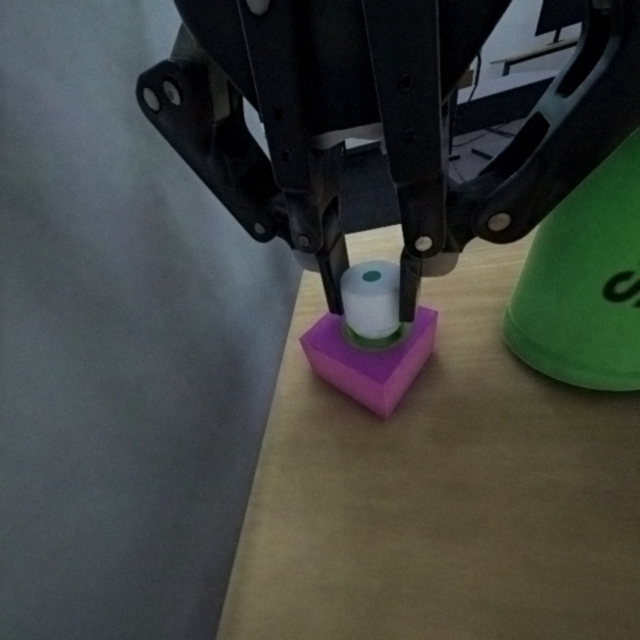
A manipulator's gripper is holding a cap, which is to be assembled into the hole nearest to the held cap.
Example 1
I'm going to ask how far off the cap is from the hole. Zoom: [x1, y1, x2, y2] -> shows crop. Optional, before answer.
[320, 260, 430, 370]
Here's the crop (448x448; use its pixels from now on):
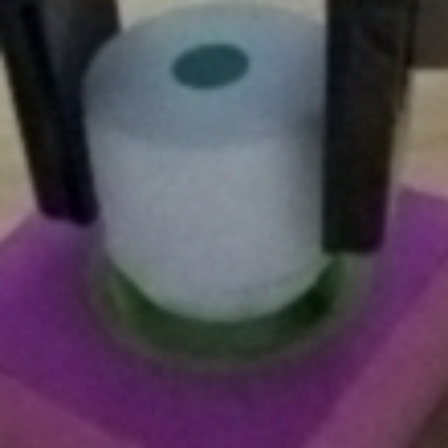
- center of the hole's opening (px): (224, 262)
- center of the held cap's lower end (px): (224, 249)
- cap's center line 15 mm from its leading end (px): (217, 160)
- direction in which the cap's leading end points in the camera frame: [0.21, 0.72, 0.66]
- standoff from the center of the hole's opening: 4.9 mm
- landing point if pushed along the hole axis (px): (227, 274)

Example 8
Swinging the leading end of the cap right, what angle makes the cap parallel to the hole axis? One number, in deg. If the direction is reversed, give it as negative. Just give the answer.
+1

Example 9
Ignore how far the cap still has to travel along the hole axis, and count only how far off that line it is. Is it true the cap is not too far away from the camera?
Yes

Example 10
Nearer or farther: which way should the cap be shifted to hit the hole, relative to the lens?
Farther
